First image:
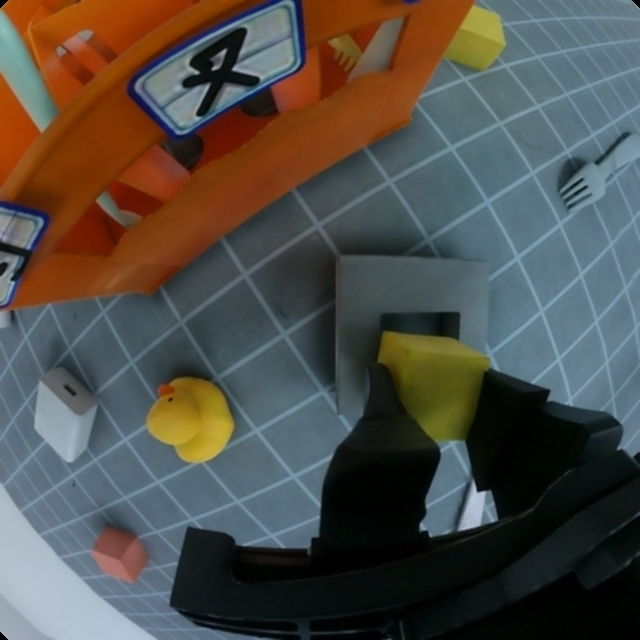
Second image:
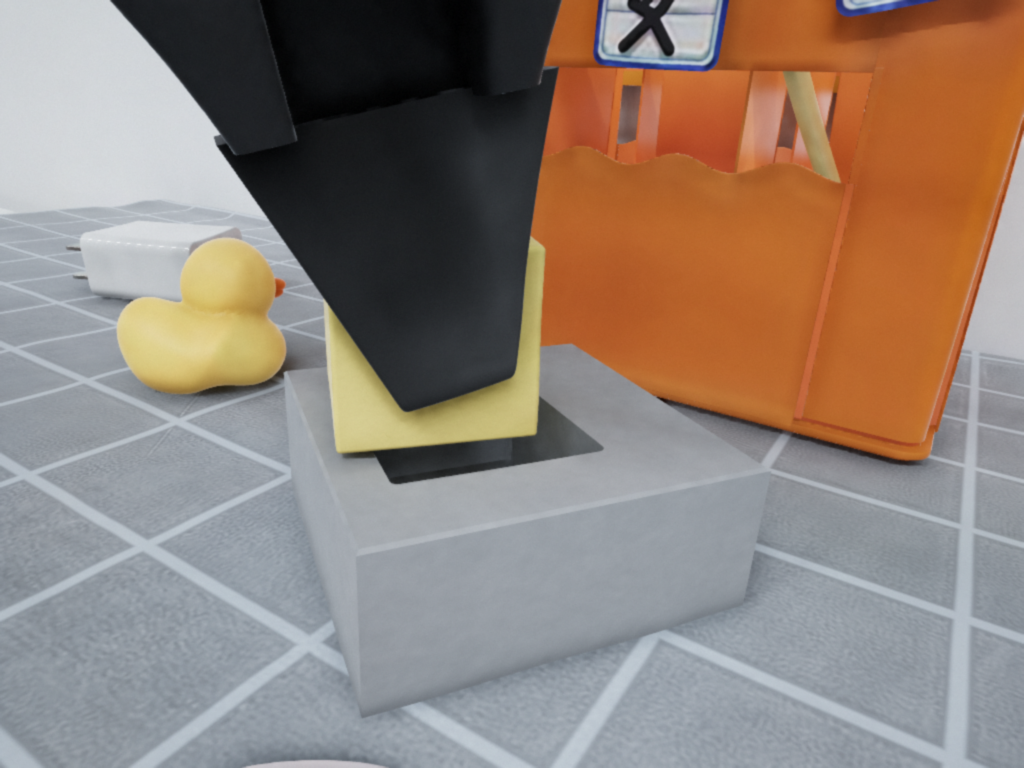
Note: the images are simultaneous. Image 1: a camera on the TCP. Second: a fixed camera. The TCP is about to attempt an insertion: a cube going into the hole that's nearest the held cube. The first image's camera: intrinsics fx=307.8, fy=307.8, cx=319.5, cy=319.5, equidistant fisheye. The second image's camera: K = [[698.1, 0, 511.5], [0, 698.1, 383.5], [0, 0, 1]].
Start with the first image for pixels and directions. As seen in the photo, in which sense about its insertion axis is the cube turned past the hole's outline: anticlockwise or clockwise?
clockwise
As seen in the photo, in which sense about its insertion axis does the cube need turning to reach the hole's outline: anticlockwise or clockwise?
anticlockwise
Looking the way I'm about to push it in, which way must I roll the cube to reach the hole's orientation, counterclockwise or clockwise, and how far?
Counterclockwise, 8.3°.
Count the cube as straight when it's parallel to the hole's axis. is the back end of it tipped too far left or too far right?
right
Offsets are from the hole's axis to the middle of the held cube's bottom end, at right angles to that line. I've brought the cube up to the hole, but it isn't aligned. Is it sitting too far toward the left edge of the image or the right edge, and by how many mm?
The left edge, 4.5 mm
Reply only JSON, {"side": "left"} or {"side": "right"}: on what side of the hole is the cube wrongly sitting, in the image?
{"side": "left"}
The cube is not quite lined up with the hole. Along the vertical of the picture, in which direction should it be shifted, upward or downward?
Upward
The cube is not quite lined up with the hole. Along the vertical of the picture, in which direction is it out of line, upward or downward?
Downward
